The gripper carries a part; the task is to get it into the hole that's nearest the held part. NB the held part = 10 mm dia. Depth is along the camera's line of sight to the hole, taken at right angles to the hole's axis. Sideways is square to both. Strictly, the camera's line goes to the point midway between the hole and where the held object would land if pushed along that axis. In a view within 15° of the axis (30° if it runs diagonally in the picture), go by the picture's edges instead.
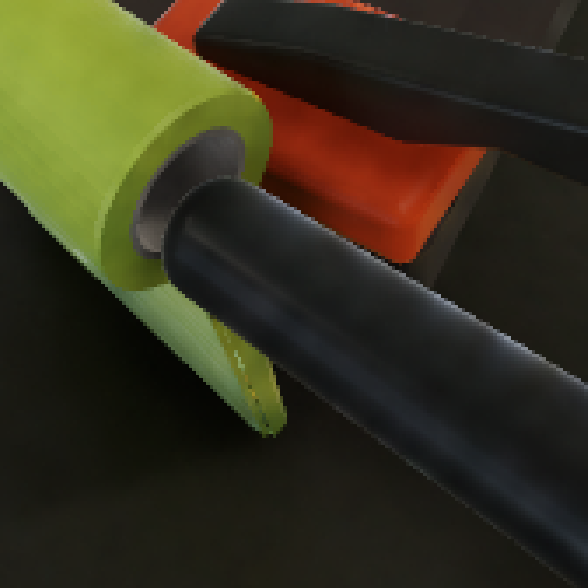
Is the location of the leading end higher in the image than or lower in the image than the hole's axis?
lower
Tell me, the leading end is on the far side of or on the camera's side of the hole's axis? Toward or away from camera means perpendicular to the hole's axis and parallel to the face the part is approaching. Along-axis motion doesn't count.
far side
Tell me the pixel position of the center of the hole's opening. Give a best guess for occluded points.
(189,194)
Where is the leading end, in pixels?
(189,219)
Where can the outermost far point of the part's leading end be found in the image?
(211,236)
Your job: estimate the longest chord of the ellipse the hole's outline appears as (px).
138 px
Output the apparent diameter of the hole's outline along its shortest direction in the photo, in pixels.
69 px
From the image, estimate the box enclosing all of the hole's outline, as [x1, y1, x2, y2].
[138, 135, 239, 251]
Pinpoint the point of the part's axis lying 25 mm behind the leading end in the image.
(509,434)
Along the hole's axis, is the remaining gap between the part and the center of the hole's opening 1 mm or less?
yes
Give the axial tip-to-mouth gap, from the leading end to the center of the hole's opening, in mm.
0.5 mm
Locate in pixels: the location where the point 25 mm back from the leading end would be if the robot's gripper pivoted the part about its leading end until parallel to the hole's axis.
(490,464)
